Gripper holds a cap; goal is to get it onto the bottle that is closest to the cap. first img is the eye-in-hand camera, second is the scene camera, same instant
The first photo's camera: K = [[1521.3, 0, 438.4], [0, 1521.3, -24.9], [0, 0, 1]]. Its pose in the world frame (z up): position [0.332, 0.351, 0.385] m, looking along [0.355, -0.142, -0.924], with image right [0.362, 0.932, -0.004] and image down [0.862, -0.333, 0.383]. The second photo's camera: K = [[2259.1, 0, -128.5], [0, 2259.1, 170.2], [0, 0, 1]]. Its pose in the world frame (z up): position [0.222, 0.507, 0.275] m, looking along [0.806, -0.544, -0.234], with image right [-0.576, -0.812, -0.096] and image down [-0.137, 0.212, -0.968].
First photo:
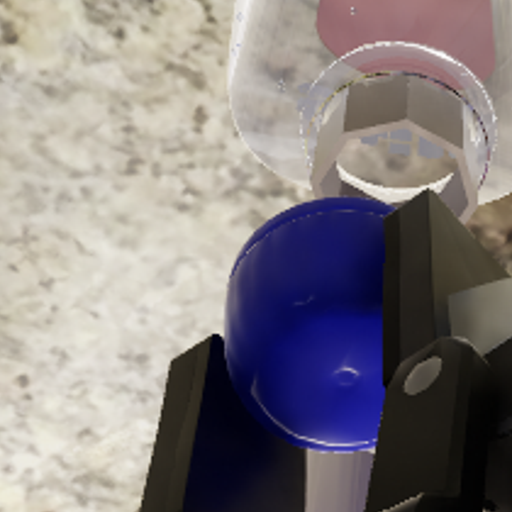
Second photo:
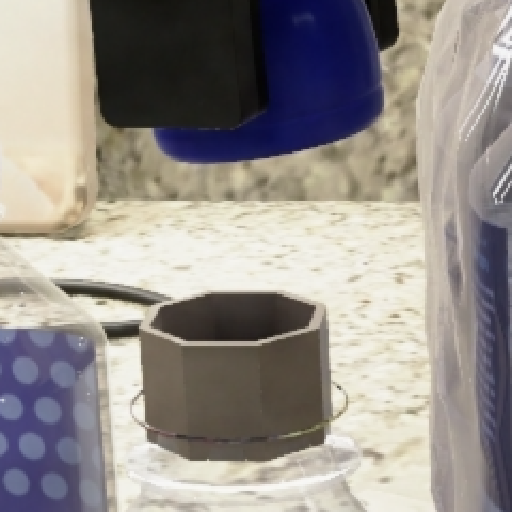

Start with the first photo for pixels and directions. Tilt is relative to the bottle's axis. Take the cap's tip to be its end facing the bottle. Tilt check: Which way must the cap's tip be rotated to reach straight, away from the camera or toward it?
The tip must be rotated 4° away from the camera.

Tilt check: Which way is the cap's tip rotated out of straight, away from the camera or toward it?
The tip is rotated 4° toward the camera.

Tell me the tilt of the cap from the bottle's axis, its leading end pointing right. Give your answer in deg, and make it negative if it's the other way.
-6
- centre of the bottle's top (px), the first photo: (394, 194)
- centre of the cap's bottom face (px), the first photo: (339, 281)
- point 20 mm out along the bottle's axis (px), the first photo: (390, 265)
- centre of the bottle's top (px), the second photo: (232, 316)
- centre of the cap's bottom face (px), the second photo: (271, 134)
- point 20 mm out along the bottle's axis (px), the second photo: (224, 177)
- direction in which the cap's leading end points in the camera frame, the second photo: [0.21, 0.96, 0.18]
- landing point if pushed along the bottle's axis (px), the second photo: (281, 309)
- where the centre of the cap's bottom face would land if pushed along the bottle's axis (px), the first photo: (349, 190)

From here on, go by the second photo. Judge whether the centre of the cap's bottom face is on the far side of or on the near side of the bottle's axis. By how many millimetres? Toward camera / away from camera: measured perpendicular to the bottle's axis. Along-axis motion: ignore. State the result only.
2.1 mm to the far side

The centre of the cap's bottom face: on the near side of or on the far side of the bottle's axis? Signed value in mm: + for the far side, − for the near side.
2.1
